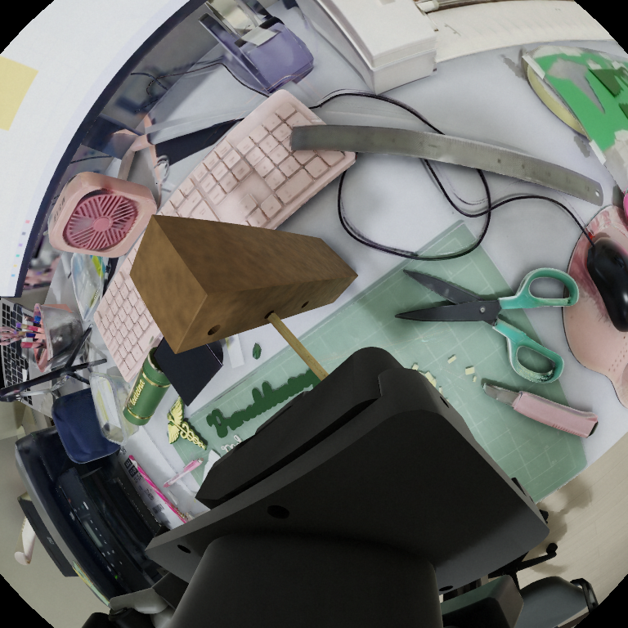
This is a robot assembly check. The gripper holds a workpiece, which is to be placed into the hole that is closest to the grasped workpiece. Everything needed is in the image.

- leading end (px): (270, 315)
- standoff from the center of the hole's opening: 0.0009 m
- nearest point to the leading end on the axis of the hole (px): (270, 315)
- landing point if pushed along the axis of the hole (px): (269, 314)
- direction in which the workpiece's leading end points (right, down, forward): [-0.66, -0.73, 0.18]
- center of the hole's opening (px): (269, 314)
